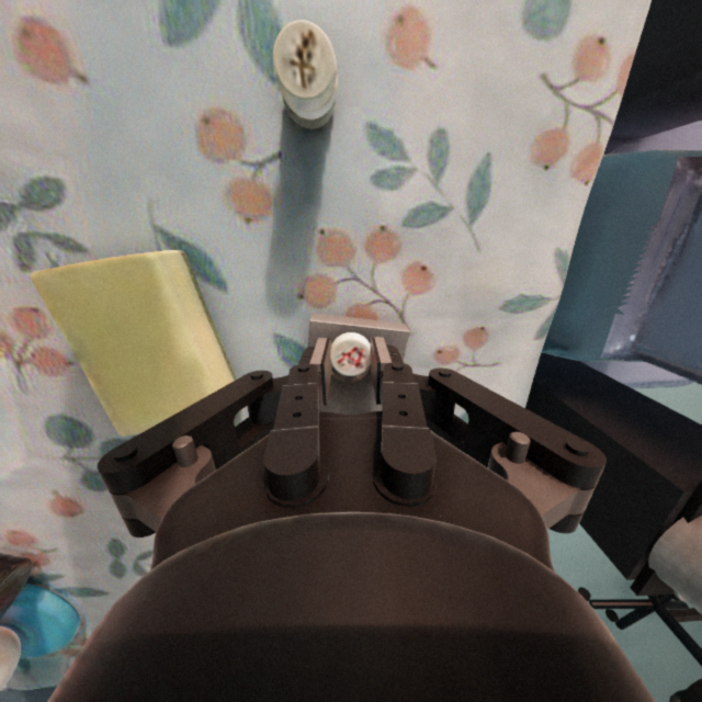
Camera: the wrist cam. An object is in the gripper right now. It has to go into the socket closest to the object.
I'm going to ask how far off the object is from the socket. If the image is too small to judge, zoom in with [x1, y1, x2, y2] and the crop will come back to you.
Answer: [280, 280, 400, 400]
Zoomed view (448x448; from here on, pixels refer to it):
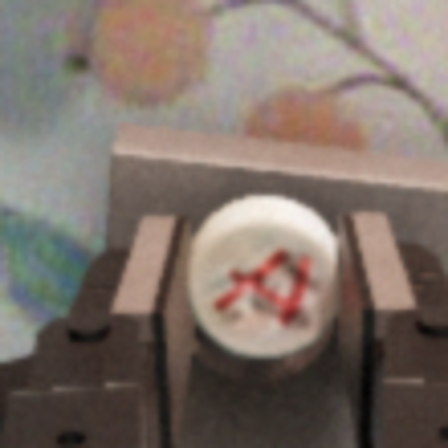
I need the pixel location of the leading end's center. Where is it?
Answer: (264, 264)
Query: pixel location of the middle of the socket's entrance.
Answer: (258, 314)
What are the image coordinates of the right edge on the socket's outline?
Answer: (335, 304)
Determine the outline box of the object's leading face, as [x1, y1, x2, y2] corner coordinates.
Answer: [189, 193, 339, 331]
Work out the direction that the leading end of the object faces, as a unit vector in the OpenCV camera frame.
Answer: [0.00, -0.41, 0.91]
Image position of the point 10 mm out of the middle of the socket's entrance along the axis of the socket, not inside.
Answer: (261, 341)
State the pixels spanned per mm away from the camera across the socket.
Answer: 5.4
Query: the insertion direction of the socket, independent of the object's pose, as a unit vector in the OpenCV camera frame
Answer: [-0.05, -0.39, 0.92]
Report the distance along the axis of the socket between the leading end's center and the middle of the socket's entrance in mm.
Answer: 4 mm
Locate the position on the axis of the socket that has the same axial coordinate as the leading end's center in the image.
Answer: (259, 324)
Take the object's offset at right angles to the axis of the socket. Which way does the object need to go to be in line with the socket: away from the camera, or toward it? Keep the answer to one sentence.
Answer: It needs to go away from the camera.
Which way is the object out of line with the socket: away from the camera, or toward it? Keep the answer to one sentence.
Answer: It is out of line toward the camera.
